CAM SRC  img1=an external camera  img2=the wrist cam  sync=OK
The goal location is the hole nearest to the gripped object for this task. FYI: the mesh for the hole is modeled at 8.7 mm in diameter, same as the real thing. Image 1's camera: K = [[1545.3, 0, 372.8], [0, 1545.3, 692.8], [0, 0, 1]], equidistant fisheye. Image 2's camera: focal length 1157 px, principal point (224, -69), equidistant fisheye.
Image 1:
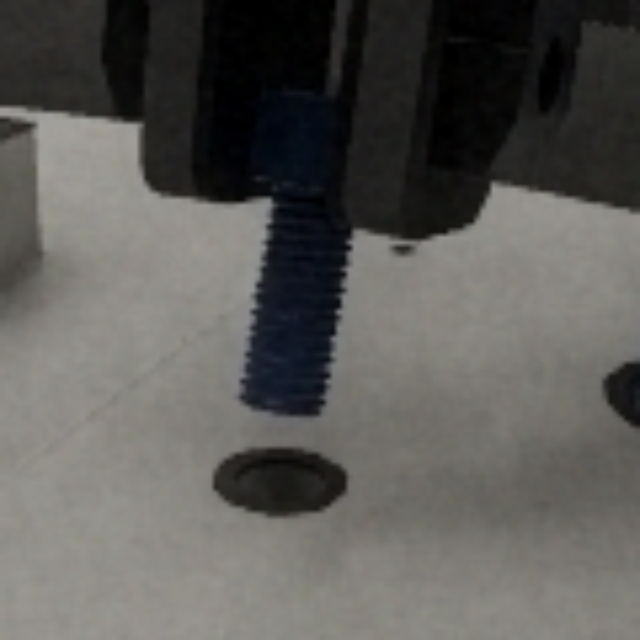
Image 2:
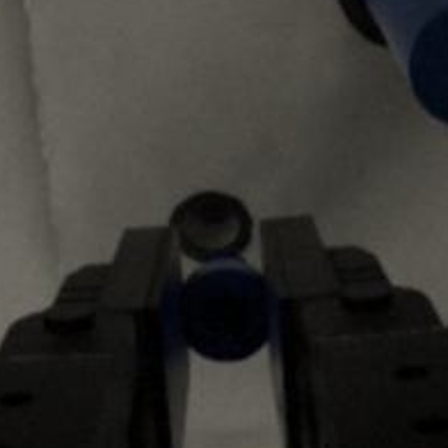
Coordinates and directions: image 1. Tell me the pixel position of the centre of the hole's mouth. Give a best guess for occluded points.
(280, 479)
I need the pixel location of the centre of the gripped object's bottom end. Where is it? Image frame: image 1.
(280, 407)
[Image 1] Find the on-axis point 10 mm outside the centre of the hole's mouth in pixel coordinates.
(281, 385)
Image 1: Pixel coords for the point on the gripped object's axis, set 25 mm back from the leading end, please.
(327, 129)
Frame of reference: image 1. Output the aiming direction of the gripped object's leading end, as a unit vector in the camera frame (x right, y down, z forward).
[-0.17, 0.92, 0.35]
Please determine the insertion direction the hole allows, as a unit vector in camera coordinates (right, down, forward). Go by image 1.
[-0.04, 0.79, 0.61]
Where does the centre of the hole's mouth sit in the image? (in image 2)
(211, 227)
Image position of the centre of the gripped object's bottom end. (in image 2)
(225, 276)
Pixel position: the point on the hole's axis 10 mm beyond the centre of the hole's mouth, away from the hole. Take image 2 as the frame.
(212, 257)
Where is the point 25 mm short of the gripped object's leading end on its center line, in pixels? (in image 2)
(226, 311)
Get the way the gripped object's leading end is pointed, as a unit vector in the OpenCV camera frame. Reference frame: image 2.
[0.00, 0.12, 0.99]
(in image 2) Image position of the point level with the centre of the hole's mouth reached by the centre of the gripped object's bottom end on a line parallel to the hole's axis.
(224, 246)
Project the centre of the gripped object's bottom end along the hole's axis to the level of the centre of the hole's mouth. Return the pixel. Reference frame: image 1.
(279, 500)
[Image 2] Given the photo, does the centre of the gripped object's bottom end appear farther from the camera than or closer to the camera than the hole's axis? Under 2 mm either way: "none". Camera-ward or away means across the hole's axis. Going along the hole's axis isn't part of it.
farther
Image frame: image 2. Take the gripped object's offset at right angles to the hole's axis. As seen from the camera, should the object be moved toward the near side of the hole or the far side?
near
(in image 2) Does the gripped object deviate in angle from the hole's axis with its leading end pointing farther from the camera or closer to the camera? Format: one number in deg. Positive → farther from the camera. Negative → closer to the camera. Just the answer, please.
18
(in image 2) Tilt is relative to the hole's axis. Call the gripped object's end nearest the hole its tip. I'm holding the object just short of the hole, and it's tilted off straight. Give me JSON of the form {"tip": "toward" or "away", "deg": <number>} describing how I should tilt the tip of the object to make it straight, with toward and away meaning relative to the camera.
{"tip": "toward", "deg": 18}
